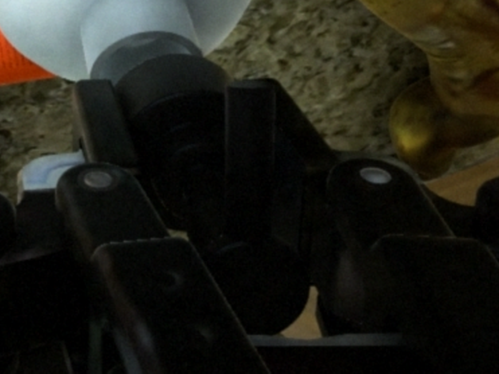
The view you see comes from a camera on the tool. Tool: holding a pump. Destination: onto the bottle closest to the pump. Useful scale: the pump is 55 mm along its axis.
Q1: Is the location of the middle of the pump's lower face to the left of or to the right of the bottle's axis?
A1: right
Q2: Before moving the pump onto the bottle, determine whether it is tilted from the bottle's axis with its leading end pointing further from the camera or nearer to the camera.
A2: further
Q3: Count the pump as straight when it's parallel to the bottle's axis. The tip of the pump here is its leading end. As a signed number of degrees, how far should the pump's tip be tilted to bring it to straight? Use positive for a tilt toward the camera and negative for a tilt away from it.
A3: +22°
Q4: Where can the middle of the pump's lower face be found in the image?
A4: (173, 118)
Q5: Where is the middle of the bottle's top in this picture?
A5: (147, 74)
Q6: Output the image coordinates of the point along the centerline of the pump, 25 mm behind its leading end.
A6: (202, 182)
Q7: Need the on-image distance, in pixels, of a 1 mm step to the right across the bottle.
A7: 4.9
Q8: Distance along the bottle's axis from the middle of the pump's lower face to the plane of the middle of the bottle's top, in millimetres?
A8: 12.8 mm
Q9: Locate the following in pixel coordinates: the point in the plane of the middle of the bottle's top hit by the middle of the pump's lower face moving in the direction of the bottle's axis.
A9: (160, 72)
